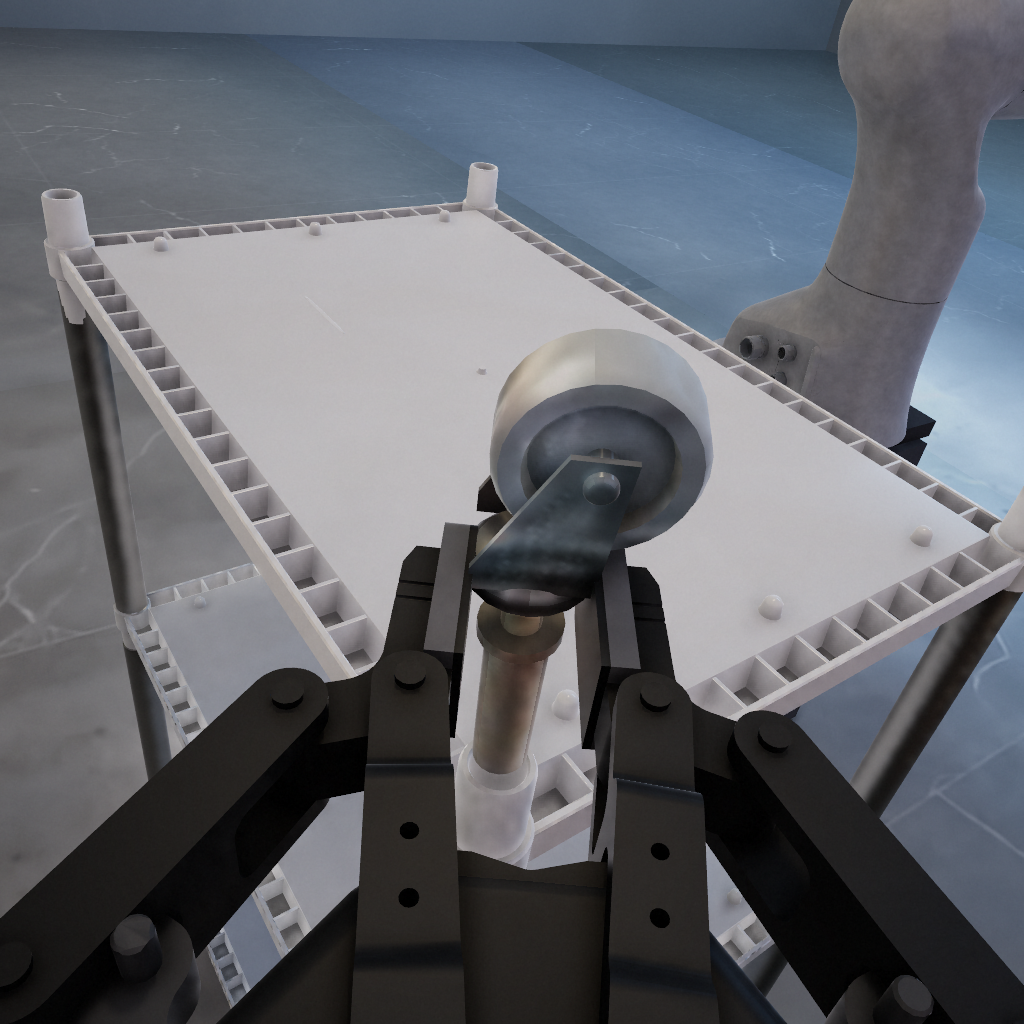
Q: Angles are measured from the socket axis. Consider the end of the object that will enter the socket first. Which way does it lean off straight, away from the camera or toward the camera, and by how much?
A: Away from the camera, 6°
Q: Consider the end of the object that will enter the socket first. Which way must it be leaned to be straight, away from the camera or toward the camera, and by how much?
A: Toward the camera, 6°
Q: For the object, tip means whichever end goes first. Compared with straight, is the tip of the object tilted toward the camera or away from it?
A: The tip is tilted 6° away from the camera.
